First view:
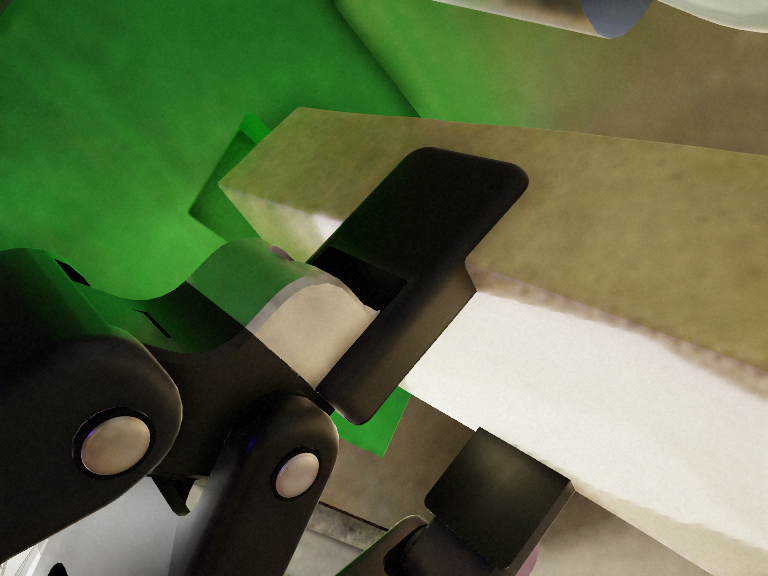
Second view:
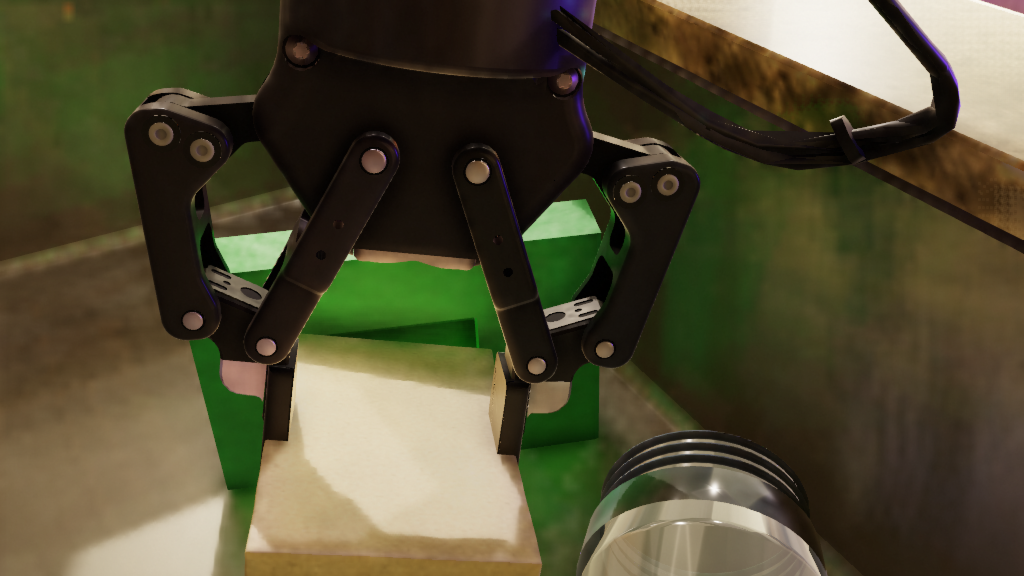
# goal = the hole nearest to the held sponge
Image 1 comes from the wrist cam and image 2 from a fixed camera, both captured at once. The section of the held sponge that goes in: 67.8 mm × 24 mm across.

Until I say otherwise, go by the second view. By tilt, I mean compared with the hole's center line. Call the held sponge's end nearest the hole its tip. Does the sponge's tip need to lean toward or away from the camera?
It needs to lean toward the camera.
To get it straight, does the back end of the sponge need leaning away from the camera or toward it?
Away from the camera
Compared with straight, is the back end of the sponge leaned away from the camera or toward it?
Toward the camera
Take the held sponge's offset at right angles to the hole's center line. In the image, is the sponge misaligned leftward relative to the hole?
No
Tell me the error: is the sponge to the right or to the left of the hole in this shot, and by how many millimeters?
To the right, 3.2 millimeters
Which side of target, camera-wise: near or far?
Near.
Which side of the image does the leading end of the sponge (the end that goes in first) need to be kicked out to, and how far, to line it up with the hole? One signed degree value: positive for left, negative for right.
2°
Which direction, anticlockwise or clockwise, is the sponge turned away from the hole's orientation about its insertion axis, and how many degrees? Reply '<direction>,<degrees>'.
clockwise,12
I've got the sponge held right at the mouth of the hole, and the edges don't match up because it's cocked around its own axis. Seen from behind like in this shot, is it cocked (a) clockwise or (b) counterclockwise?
a
